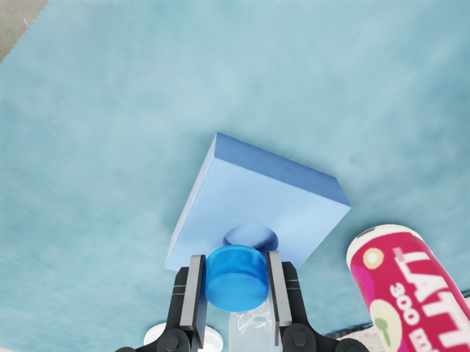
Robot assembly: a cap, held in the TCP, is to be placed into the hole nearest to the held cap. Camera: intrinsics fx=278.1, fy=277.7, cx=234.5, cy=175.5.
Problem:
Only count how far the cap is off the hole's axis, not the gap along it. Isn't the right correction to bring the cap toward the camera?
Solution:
No
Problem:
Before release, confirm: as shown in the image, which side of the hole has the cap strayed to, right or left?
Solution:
Left
